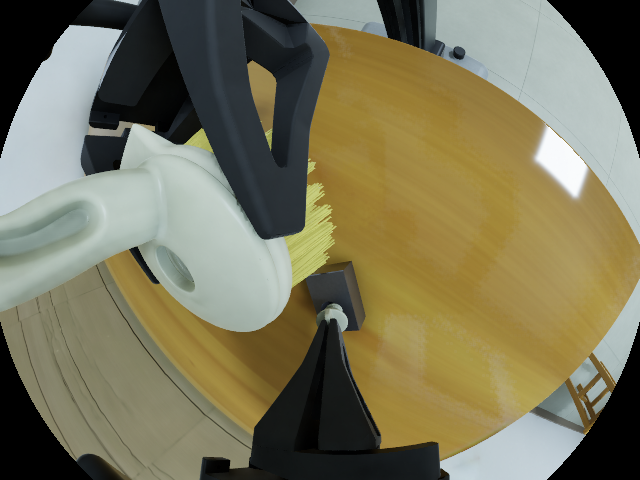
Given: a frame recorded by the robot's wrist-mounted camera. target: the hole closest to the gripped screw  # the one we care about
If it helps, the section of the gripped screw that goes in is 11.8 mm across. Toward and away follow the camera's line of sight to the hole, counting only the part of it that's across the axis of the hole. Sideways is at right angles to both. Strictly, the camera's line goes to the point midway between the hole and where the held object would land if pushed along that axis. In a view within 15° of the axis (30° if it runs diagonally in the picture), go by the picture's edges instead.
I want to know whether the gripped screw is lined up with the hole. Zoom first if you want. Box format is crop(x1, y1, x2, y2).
crop(300, 250, 400, 350)
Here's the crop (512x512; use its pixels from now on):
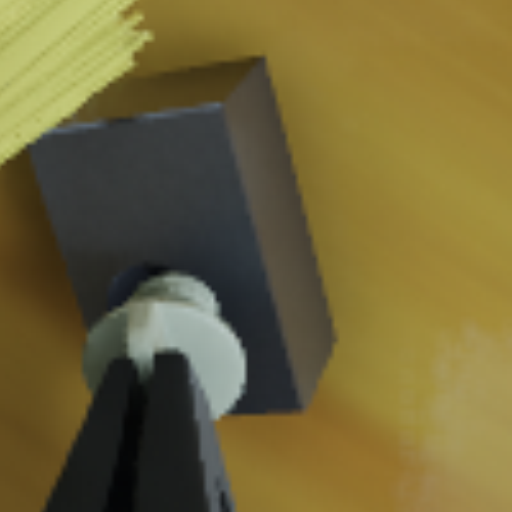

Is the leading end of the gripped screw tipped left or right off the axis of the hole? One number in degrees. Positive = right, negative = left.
-13

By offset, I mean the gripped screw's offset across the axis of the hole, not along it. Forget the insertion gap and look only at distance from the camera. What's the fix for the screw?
Move it away from the camera.

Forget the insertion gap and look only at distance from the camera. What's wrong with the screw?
Too close to the camera.
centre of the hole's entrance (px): [157, 311]
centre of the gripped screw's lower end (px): [175, 304]
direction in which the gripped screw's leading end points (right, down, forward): [0.14, -0.26, 0.96]
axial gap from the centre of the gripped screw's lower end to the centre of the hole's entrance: 1.6 mm
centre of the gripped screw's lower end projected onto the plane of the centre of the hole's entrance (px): [179, 298]
